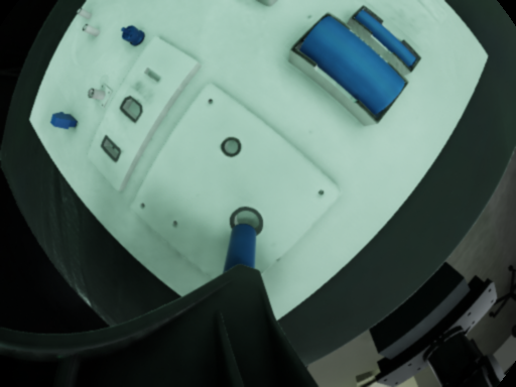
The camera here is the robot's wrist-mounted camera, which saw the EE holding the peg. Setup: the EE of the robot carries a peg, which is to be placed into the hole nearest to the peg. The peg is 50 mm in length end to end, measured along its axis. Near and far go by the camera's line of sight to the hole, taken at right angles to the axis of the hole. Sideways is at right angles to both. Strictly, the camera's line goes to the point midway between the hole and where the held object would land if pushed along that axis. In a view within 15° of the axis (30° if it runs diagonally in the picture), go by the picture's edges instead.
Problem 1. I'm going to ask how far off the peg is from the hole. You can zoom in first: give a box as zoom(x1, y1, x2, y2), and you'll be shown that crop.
zoom(190, 180, 300, 290)
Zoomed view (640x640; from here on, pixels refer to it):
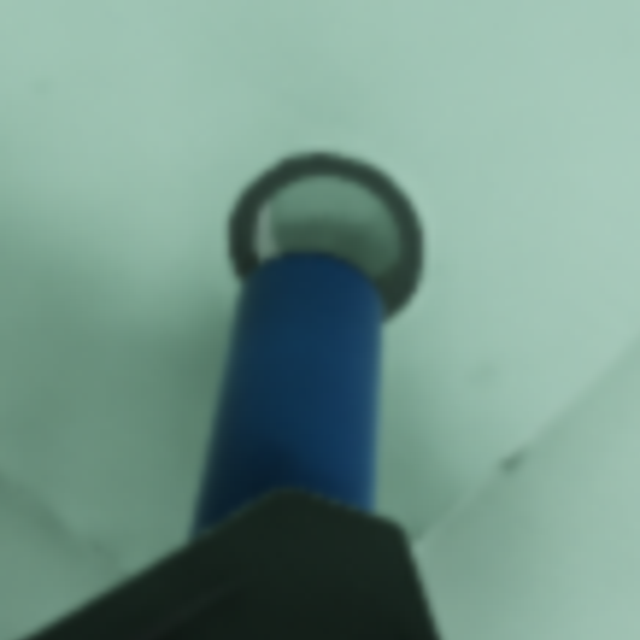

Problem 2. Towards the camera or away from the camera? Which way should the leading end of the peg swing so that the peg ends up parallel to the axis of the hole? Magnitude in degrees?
away, 12°

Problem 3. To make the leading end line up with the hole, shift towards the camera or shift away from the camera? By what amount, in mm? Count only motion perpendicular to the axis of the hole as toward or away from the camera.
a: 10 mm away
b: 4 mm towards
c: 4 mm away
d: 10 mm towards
b

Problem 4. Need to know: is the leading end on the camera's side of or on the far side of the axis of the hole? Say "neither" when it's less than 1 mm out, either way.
far side

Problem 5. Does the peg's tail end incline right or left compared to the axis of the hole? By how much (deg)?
right, 9°

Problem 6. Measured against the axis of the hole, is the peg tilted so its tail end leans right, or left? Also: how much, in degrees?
right, 9°

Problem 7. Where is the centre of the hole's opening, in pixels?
(327, 247)

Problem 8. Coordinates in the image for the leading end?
(309, 307)

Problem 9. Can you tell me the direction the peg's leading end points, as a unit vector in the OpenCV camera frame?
[0.02, -0.46, 0.89]

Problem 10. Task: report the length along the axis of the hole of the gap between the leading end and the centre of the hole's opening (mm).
8 mm

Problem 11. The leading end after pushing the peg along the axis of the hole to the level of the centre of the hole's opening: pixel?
(321, 280)

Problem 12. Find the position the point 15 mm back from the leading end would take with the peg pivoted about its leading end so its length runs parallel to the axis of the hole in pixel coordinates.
(284, 369)
